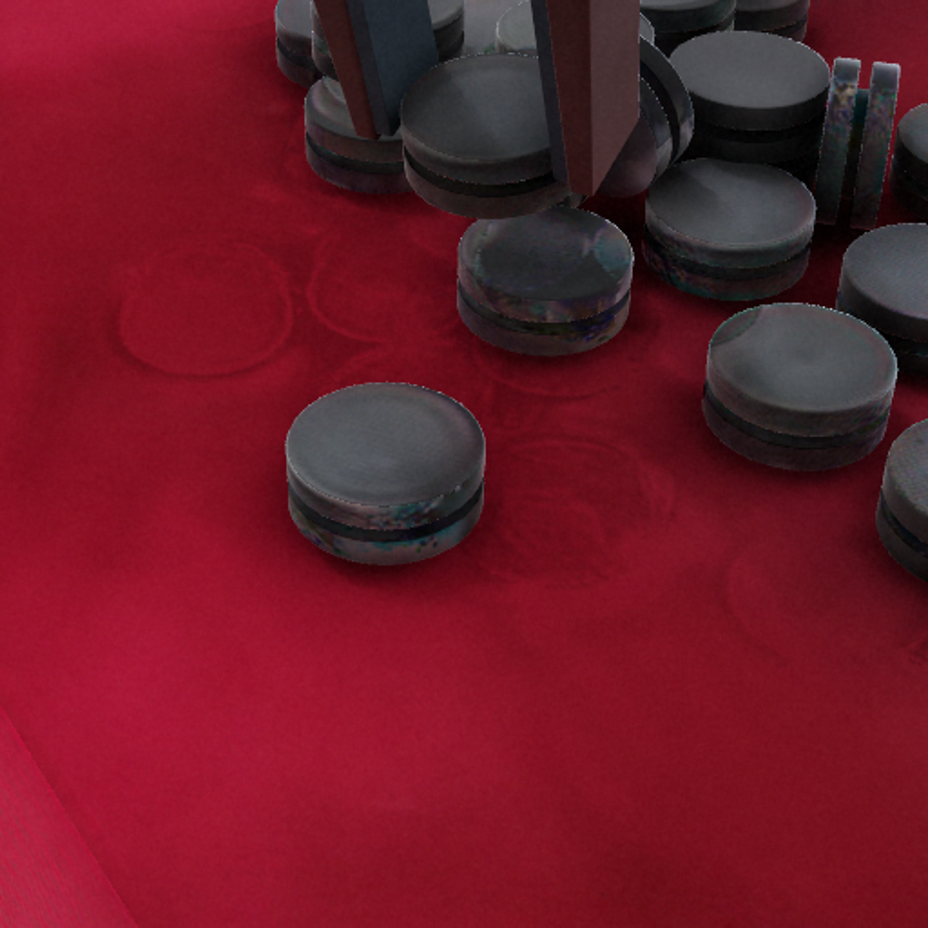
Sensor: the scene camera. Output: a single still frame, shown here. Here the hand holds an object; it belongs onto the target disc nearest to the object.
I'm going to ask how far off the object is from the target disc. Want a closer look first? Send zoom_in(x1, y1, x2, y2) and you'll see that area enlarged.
zoom_in(300, 30, 850, 580)
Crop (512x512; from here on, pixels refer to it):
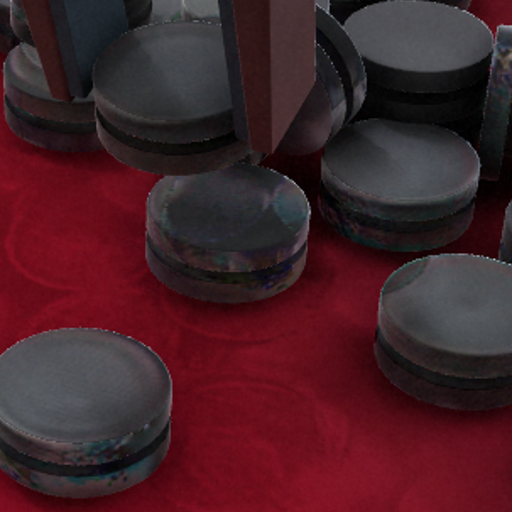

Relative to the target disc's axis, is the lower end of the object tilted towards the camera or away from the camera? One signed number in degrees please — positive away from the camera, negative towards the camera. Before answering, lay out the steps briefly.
Lower end at (182, 124)
10 mm back along its center line: (180, 81)
If it were straight, that would be at (183, 78)
The difference has a component of 2.6 px towards the camera
At about 2.65 px/mm, that's 2.6 / 2.65 = 1.0 mm
Its top leans asin(1.0 / 10) = 6° that way, so its lower end points away from the camera
Answer: 6

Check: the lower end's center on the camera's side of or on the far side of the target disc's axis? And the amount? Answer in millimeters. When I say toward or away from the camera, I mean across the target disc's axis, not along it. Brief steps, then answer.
Lower end at (182, 124), target disc at (228, 204)
Gap along the axis ≈ 20.4 mm
Pushed straight on, it lands at (179, 212)
Its miss has a component of 10.1 px towards the camera
Scale that way ≈ 2.76 px/mm
Offset = 10.1 / 2.76 = 3.7 mm
Answer: Camera's side, 3.7 mm
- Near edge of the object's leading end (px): (179, 177)
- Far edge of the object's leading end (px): (184, 74)
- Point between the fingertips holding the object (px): (180, 82)
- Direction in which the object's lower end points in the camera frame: [0.05, 0.71, 0.71]
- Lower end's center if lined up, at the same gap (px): (232, 116)
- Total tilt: 7°
